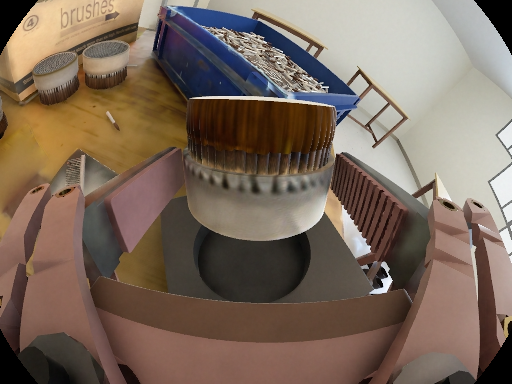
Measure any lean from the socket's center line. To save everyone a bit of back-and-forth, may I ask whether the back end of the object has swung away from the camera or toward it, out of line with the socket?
Away
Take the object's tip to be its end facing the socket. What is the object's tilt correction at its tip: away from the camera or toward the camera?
The tip needs 17° away from the camera.
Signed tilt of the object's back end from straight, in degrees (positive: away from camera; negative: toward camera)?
+17°
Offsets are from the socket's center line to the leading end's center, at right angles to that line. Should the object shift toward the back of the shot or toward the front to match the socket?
Toward the front
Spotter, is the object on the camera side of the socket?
No
